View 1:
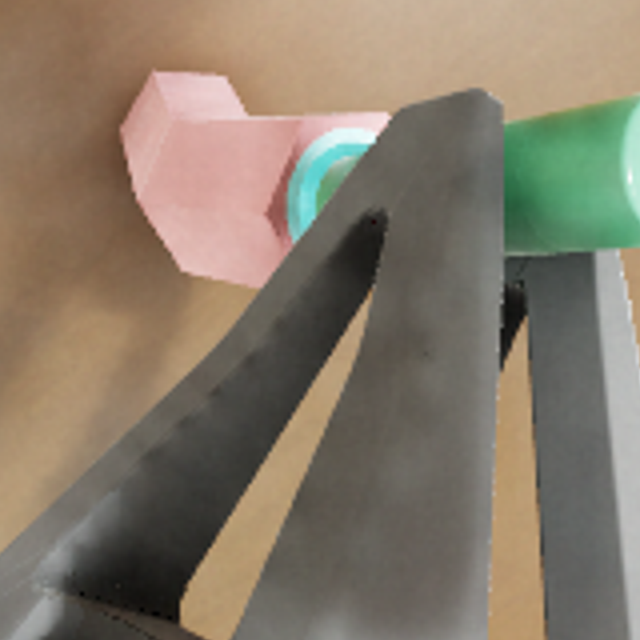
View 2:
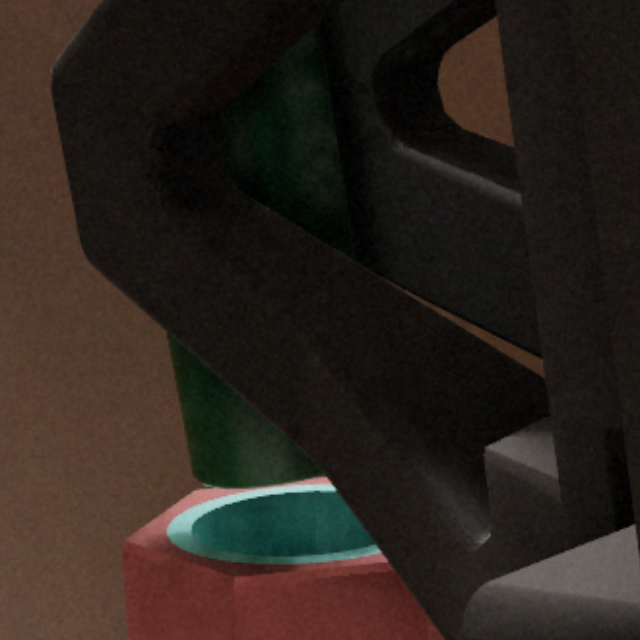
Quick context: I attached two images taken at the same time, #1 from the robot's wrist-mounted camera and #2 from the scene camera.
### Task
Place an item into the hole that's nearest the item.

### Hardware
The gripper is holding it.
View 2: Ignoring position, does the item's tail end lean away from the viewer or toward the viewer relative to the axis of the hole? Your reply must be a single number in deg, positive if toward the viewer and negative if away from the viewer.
-3
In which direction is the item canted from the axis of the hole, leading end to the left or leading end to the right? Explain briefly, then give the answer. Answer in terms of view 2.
Leading end at [290, 464]
20 mm back along its center line: [242, 187]
If it were straight, that would be at [277, 184]
The difference has a component of 34.9 px to the left
At about 14.4 px/mm, that's 34.9 / 14.4 = 2.4 mm
Its tail end leans asin(2.4 / 20) = 7° that way, so its leading end points to the right
=> Right
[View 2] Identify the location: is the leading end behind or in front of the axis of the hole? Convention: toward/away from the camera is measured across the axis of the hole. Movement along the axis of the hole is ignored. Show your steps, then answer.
View 2: leading end at [290, 464], hole at [303, 522]
View 1: leading end at [358, 210], hole at [351, 204]
Let g be the gap along the axis, d the offset away from view 2's camera, and s the offset to the right in view 2
s ≈ -0.7 mm
In view 2 it looks 4.2 mm out along the axis: 0.96 g + 0.28 d = 4.2
In view 1 it looks 0.9 mm out along the axis: 0.58 g + 0.7 d + 0.42 s = 0.9
Solving: g = 5.1 mm, d = -2.5 mm
=> In front
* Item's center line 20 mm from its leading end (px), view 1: [462, 196]
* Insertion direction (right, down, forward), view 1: [-0.57, -0.08, 0.82]
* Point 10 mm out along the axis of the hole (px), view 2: [297, 389]
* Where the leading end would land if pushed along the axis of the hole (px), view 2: [293, 532]
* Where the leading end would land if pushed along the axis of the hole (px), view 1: [335, 208]
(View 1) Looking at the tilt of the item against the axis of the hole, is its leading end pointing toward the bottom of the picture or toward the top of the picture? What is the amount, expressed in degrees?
Down, 8°
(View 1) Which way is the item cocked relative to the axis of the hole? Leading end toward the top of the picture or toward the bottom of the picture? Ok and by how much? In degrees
Down, 8°
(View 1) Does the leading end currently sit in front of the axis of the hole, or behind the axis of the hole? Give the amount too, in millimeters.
In front, 2.5 mm
